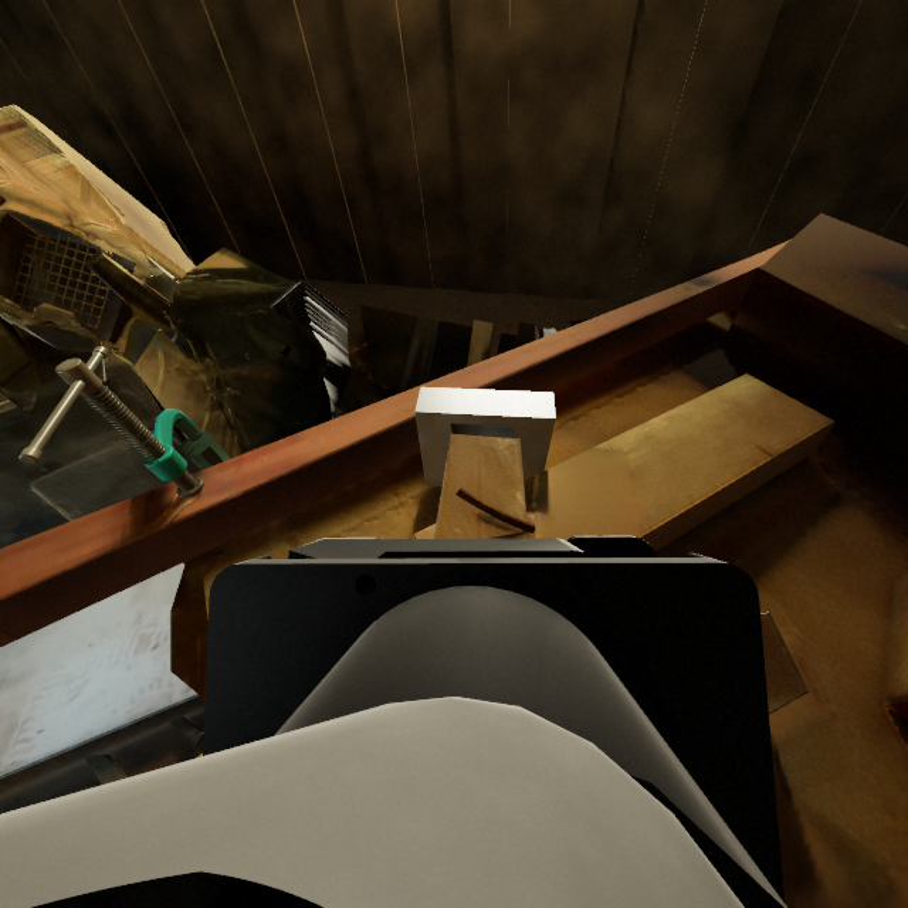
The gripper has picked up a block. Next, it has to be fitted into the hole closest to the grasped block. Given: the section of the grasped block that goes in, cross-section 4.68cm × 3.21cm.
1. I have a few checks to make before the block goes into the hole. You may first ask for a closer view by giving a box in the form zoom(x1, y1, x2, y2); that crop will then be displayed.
zoom(370, 290, 690, 610)
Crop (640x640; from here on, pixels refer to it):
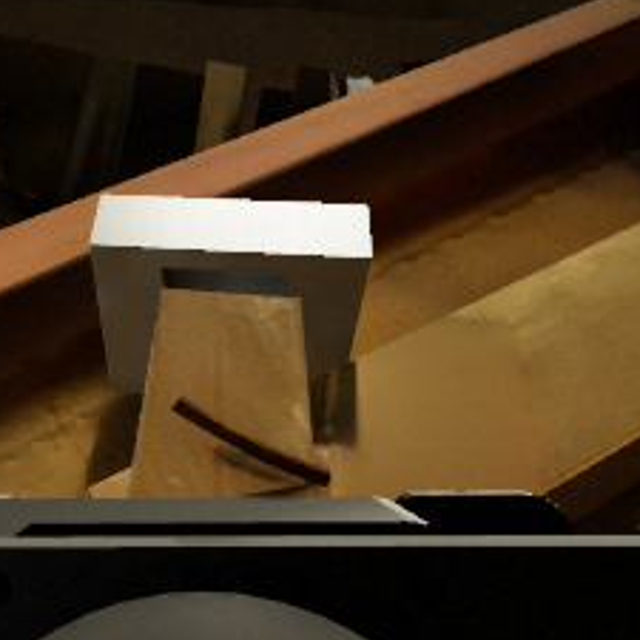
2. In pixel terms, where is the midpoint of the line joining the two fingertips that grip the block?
(218, 617)
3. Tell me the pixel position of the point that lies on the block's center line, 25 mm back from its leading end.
(229, 381)
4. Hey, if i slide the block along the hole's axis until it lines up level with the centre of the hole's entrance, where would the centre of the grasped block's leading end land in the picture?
(238, 251)
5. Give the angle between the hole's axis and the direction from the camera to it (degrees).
48
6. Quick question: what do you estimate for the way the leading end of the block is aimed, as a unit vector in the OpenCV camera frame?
[0.11, -0.59, 0.80]
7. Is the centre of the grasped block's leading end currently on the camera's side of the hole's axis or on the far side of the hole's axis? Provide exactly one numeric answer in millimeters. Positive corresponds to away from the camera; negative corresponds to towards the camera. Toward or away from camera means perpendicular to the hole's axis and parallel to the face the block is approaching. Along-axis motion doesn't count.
-26.2
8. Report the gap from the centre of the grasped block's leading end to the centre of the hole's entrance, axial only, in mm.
36.8
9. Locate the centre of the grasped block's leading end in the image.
(233, 331)
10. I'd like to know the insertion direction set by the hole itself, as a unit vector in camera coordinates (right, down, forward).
[0.10, -0.76, 0.64]
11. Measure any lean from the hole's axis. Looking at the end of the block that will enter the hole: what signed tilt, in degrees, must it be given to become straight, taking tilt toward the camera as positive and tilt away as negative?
13°
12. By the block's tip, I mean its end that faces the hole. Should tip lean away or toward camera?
toward
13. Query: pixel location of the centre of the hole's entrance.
(225, 300)
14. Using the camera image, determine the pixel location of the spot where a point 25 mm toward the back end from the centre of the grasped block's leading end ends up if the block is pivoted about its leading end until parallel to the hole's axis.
(228, 394)
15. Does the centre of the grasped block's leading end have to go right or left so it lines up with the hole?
Left
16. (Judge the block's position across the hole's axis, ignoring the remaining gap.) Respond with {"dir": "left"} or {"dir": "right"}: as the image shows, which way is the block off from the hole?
{"dir": "right"}
